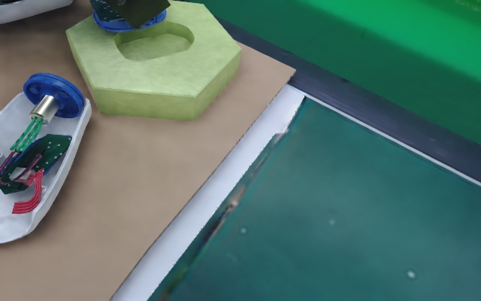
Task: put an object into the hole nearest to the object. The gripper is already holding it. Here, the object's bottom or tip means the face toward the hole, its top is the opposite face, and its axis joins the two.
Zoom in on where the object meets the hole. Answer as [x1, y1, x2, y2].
[60, 0, 260, 200]
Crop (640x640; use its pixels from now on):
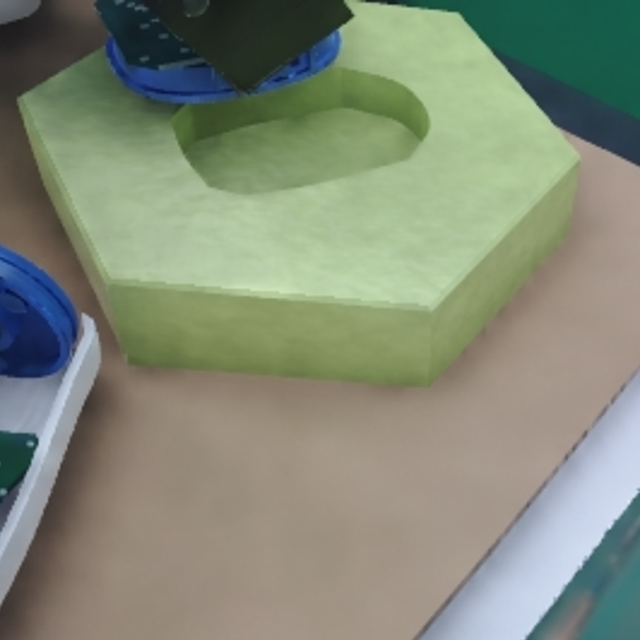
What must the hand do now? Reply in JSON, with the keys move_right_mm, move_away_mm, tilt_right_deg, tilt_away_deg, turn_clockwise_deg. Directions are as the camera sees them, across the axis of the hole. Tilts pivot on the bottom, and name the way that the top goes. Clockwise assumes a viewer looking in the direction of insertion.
{"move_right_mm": 14.0, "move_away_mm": -21.7, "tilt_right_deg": 0, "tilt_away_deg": 0, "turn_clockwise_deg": 0}
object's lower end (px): (230, 58)
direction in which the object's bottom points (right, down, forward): [-0.13, 0.59, 0.79]
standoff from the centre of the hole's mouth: 1.3 mm
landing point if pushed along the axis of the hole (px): (231, 64)
